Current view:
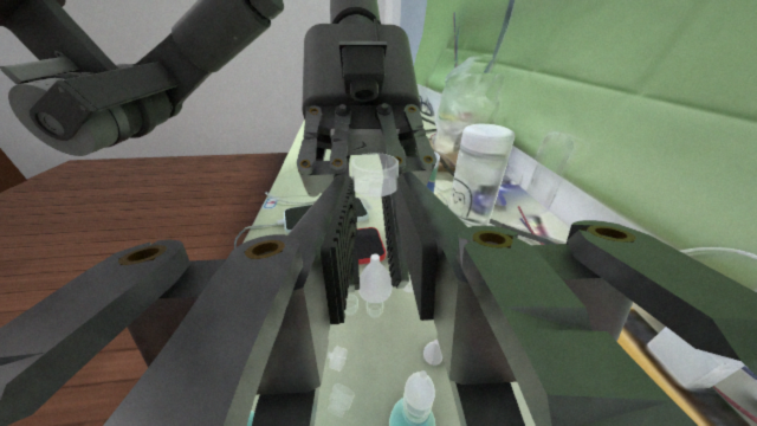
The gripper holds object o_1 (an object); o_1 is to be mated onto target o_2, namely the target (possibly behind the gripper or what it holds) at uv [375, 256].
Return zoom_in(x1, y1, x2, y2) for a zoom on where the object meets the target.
zoom_in(310, 120, 470, 280)
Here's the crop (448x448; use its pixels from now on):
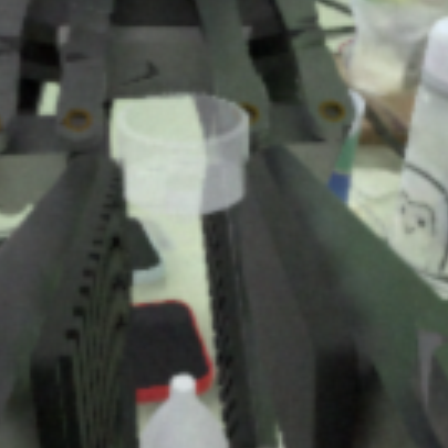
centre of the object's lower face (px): x=183, y=215
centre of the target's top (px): x=183, y=382
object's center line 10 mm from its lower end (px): x=183, y=159
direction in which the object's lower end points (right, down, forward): [0.00, 0.82, 0.57]
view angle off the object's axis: 59°
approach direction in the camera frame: [-0.01, 0.83, 0.56]
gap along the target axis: 38.0 mm
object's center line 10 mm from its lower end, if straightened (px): x=183, y=158
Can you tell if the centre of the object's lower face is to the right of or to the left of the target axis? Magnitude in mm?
0.1 mm right
